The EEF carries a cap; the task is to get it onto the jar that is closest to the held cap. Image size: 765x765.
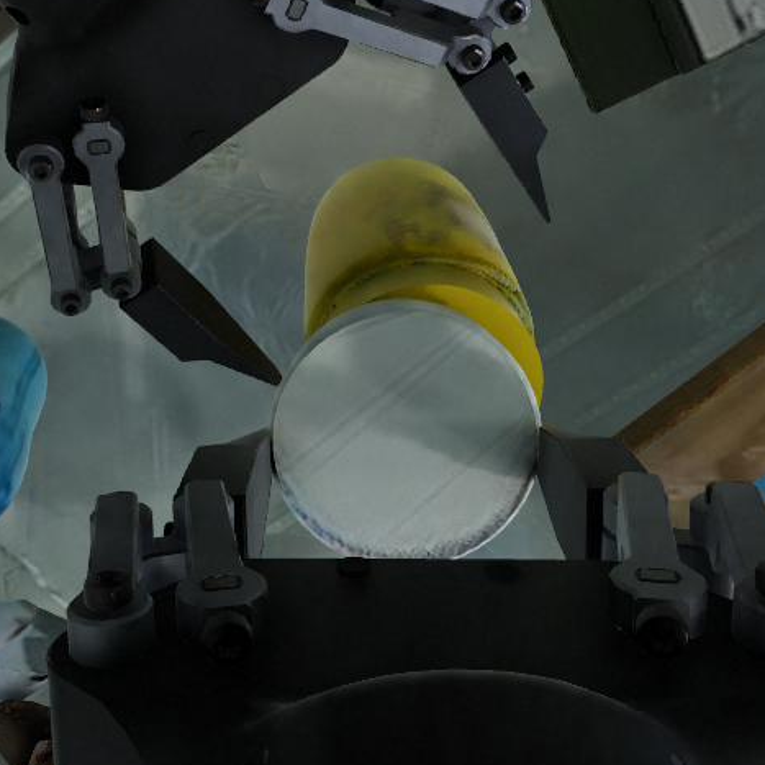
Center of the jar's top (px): (427, 389)
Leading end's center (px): (401, 420)
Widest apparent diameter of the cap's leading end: 250 px
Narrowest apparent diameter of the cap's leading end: 238 px
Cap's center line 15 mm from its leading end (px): (403, 441)
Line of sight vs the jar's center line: 29°
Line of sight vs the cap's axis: 18°
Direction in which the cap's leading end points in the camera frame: [0.05, -0.18, 0.98]
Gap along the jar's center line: 7.1 mm
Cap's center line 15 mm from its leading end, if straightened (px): (406, 456)
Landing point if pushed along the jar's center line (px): (398, 405)
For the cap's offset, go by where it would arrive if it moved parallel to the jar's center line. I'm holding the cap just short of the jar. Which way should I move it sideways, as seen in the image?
Right.
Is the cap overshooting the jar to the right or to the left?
left
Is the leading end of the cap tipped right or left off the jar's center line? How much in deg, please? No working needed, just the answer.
0°
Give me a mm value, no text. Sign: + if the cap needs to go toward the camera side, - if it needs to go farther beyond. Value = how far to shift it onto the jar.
2.9
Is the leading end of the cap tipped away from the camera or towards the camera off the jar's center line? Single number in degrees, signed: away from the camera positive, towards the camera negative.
13
